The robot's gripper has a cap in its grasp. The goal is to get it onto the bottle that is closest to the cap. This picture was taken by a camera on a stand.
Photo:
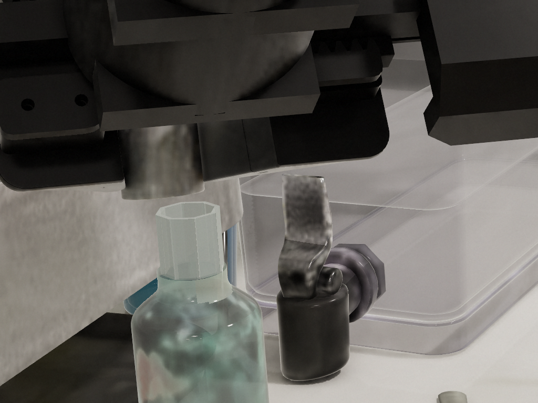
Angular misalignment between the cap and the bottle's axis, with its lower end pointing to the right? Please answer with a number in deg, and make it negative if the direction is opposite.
1
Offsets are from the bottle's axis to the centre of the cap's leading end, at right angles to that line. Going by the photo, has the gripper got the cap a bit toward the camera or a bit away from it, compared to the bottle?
A bit away from the camera, 3.2 mm.
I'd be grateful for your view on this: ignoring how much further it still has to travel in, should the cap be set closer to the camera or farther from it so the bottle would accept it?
closer
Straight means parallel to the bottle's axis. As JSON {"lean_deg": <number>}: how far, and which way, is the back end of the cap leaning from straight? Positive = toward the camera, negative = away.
{"lean_deg": -10}
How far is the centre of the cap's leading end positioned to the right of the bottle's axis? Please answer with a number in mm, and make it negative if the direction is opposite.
-6.3
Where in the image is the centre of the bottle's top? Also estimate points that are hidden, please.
[187, 210]
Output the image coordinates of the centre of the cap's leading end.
[163, 194]
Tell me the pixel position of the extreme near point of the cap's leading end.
[163, 198]
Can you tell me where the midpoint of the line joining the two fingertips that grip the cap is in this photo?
[149, 174]
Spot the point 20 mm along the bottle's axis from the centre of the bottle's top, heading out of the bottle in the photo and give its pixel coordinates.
[181, 139]
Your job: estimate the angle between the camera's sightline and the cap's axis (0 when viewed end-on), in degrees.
85°
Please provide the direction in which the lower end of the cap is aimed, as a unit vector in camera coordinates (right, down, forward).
[0.10, 0.99, 0.10]
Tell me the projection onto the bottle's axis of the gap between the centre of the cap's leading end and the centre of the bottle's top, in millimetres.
4.2 mm
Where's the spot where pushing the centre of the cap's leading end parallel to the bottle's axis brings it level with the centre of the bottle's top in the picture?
[164, 209]
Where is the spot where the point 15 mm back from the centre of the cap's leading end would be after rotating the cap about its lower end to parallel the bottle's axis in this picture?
[158, 142]
